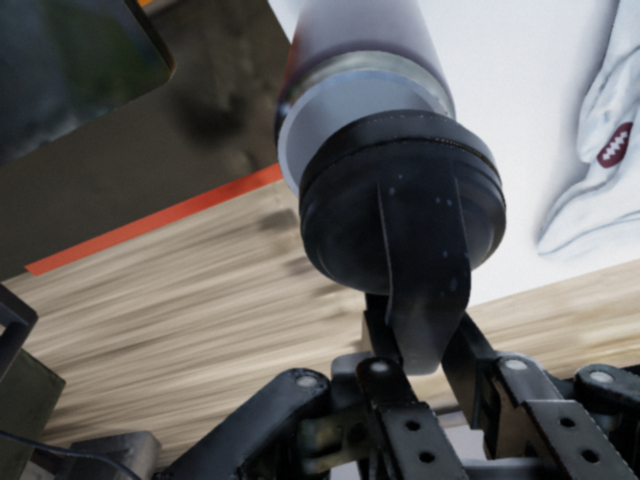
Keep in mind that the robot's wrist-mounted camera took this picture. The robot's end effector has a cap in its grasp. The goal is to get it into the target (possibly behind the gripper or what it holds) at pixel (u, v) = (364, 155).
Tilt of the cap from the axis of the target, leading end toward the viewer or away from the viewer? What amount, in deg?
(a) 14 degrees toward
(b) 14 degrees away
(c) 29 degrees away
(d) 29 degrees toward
a
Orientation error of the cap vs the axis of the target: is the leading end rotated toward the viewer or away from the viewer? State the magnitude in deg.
toward, 14 degrees
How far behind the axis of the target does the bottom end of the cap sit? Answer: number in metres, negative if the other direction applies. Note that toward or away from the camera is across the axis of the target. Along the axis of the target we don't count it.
-0.0005
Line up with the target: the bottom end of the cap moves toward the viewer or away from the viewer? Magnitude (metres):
away, 0.0005 m
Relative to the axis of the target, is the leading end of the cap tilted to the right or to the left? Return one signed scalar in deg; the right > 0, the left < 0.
-1
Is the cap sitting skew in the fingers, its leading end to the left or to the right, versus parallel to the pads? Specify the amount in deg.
0 degrees
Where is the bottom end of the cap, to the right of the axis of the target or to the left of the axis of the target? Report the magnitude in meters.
right, 0.0115 m
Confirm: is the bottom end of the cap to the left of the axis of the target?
no
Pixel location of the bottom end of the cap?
[394, 177]
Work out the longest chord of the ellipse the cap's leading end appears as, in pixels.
174 px
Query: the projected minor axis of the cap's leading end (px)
118 px
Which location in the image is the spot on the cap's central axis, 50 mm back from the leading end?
[408, 282]
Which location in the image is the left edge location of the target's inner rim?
[286, 163]
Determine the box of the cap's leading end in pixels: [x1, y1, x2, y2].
[309, 109, 481, 229]
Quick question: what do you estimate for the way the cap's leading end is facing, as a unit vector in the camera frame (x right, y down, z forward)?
[-0.01, -0.80, 0.59]
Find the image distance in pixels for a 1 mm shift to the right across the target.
2.3
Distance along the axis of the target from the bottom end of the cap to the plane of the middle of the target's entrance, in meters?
0.0206 m
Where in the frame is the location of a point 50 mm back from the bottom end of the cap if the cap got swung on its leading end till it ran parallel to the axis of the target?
[404, 260]
